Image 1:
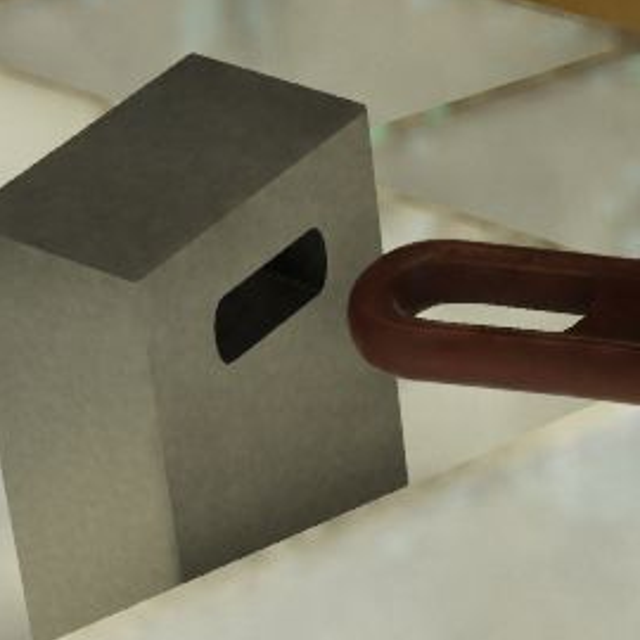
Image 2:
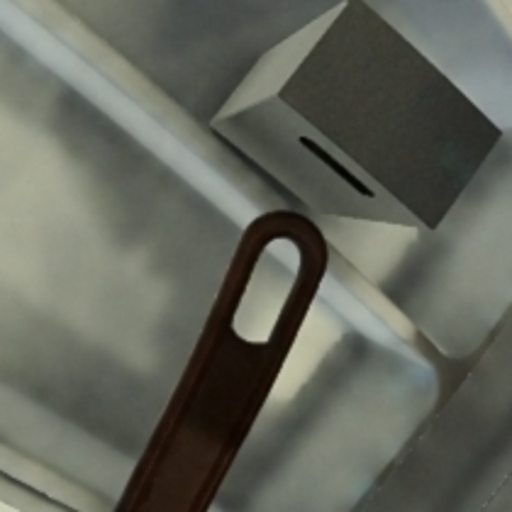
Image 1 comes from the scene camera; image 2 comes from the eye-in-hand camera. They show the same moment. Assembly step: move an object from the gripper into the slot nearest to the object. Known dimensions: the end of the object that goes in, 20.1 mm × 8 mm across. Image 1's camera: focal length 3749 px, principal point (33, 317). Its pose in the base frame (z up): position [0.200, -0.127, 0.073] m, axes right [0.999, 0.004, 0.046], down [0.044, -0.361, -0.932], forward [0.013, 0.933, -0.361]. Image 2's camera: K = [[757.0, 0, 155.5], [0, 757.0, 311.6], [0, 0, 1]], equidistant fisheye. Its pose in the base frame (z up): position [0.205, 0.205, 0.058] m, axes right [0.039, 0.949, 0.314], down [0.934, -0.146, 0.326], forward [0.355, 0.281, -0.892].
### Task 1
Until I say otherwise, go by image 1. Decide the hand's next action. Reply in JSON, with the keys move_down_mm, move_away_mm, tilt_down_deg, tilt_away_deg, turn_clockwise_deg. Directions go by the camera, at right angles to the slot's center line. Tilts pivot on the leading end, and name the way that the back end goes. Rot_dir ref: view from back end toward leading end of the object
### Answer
{"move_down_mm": 2.7, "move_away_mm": 4.0, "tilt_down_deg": 11, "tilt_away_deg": -7, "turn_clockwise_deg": 5}
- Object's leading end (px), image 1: (355, 299)
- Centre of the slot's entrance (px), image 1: (271, 295)
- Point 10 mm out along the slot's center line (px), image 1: (337, 318)
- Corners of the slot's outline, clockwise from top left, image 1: (210, 306), (322, 219), (330, 285), (219, 372)
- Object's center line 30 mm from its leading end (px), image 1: (592, 329)
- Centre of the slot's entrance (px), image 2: (336, 167)
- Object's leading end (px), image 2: (301, 214)
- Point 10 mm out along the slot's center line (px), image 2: (310, 201)
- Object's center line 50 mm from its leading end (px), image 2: (203, 423)
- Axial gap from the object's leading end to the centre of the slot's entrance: 14.2 mm
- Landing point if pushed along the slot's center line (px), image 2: (339, 163)
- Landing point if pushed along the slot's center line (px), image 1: (260, 267)
